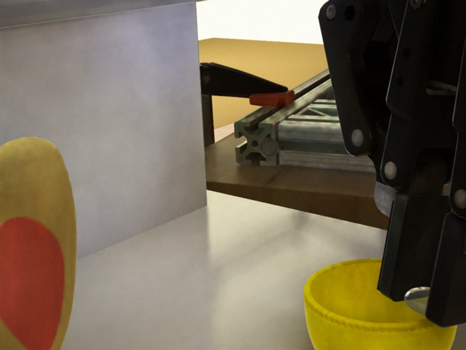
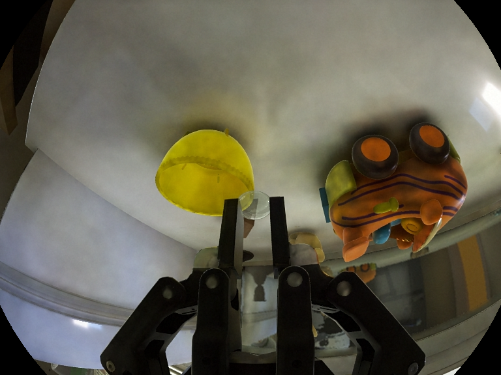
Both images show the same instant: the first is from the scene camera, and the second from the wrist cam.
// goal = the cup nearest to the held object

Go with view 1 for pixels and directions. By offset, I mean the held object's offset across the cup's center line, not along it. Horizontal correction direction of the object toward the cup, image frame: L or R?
L
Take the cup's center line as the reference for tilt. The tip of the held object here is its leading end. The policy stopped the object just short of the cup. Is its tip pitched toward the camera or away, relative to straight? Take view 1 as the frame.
Its tip is pitched toward the camera.
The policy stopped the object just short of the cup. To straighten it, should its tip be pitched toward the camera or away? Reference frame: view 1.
Its tip should be pitched away from the camera.
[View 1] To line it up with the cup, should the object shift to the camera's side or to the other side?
the other side
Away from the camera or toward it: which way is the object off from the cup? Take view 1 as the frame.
toward
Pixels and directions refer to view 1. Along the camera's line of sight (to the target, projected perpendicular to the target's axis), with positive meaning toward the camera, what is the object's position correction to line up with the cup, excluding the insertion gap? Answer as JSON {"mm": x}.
{"mm": -23.2}
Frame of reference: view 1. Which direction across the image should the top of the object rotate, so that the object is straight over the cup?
Left
